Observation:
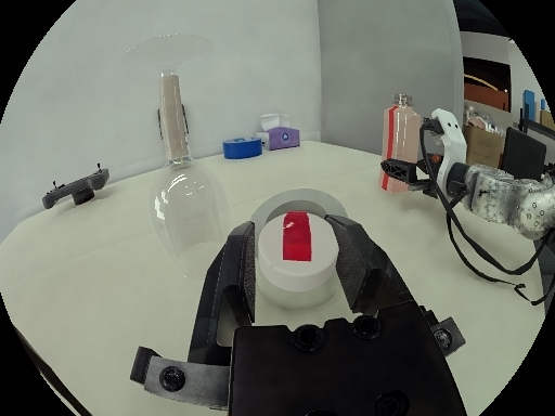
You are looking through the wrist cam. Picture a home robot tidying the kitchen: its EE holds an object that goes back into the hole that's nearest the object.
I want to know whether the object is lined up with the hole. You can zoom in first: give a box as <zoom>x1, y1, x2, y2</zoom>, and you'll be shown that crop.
<zoom>180, 186, 410, 416</zoom>
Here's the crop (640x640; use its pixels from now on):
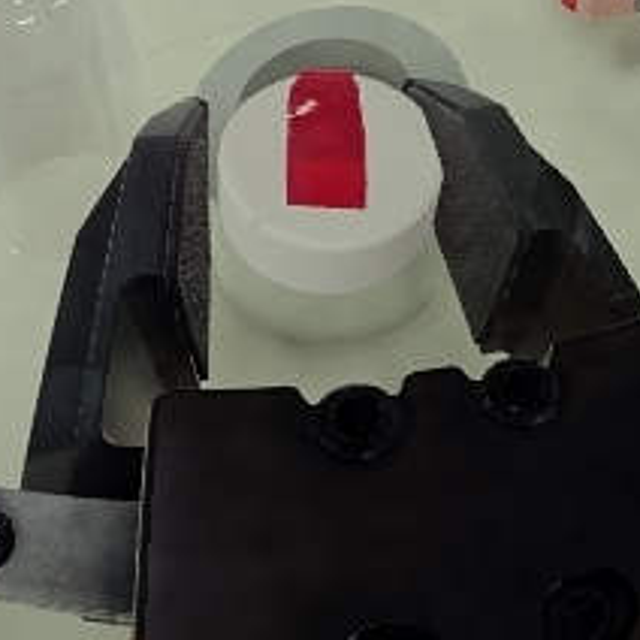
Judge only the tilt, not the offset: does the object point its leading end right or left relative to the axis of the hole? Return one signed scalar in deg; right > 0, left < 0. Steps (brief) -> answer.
Leading end at (328, 195)
10 mm back along its center line: (331, 163)
If it were straight, that would be at (319, 167)
The difference has a component of 11.7 px right
At about 5.84 px/mm, that's 11.7 / 5.84 = 2.0 mm
Its rear end leans asin(2.0 / 10) = 12° that way, so its leading end points left
Final answer: -12
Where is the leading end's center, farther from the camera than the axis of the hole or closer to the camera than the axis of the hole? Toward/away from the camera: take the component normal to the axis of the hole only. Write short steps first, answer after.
Leading end at (328, 195), hole at (323, 102)
Gap along the axis ≈ 6.6 mm
Pushed straight in, it lands at (332, 211)
Its miss has a component of 108.0 px closer to the camera
Scale that way ≈ 3.9 px/mm
Offset = 108.0 / 3.9 = 27.7 mm
Final answer: Closer
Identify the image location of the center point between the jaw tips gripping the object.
(319, 95)
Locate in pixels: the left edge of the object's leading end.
(219, 209)
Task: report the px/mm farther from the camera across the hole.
3.4
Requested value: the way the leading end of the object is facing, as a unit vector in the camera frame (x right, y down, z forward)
[0.03, 0.74, 0.68]
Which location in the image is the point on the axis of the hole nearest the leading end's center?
(318, 83)
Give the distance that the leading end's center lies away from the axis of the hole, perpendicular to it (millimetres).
28.0 mm
